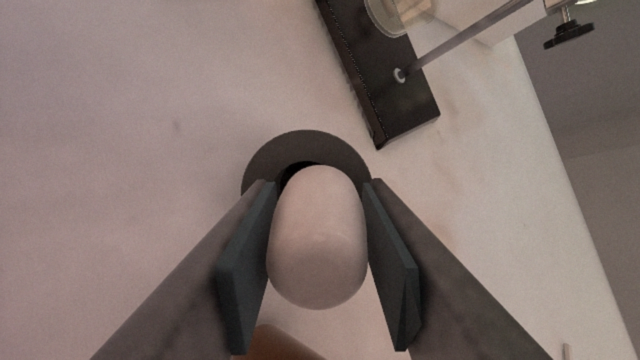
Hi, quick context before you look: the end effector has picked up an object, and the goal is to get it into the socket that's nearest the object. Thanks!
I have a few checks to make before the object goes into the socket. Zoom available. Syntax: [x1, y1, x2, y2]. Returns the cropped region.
[240, 140, 460, 360]
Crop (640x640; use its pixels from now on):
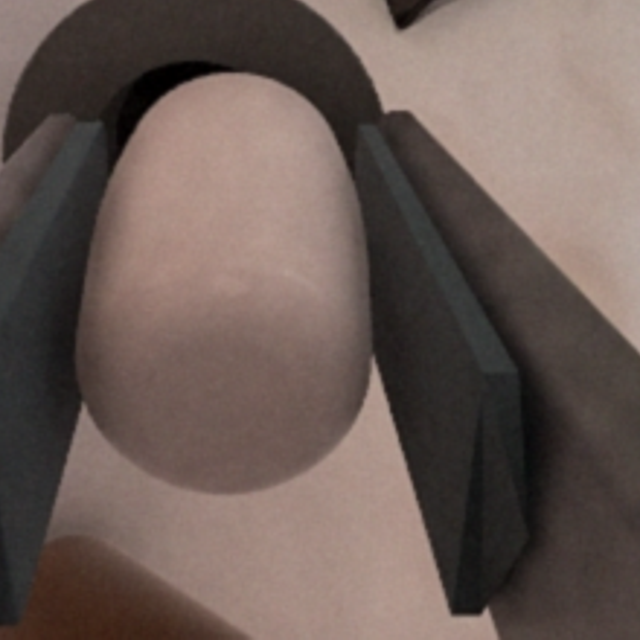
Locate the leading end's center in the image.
[233, 177]
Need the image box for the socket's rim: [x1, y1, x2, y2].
[87, 61, 303, 271]
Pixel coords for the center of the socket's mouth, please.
[194, 169]
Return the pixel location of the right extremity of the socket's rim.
[303, 169]
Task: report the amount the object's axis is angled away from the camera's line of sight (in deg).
22.5°
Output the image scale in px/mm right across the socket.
7.0
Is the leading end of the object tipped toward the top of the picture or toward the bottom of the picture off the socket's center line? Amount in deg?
up, 7.9°
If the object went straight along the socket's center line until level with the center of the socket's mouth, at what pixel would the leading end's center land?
[234, 169]
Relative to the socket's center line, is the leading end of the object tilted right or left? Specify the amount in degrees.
left, 0.1°
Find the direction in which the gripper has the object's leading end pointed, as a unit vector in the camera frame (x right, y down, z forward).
[0.02, -0.30, 0.95]
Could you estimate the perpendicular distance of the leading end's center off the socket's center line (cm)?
0.6 cm
